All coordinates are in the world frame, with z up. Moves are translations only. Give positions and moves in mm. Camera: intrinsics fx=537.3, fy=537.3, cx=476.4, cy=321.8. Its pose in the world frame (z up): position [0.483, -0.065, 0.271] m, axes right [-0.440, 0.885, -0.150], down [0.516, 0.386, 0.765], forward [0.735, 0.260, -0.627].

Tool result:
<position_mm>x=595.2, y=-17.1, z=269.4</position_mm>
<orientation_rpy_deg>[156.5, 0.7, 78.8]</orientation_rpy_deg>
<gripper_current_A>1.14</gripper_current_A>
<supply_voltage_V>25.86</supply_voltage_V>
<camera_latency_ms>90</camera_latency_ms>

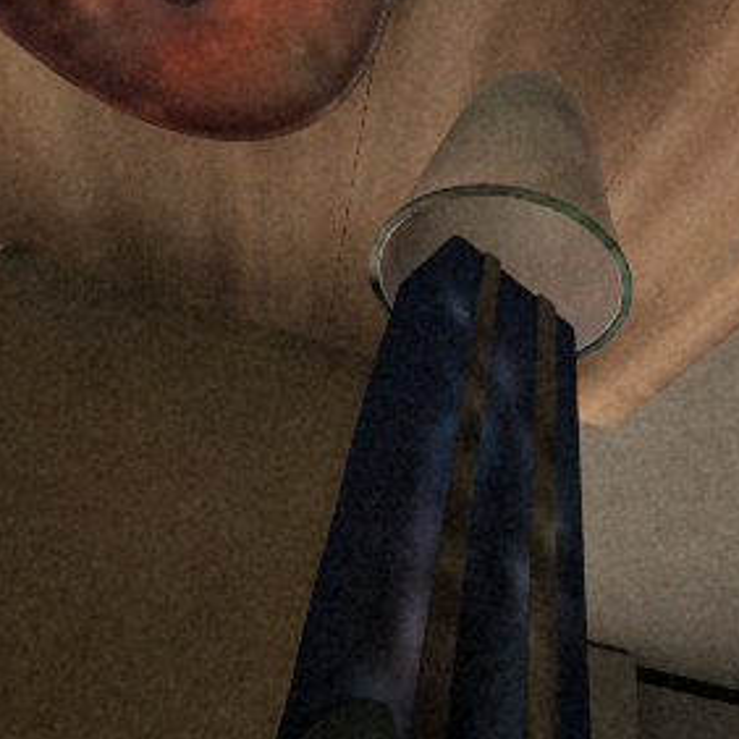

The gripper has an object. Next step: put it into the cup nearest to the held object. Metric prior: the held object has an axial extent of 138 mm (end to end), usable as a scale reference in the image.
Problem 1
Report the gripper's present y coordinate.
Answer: -17.1
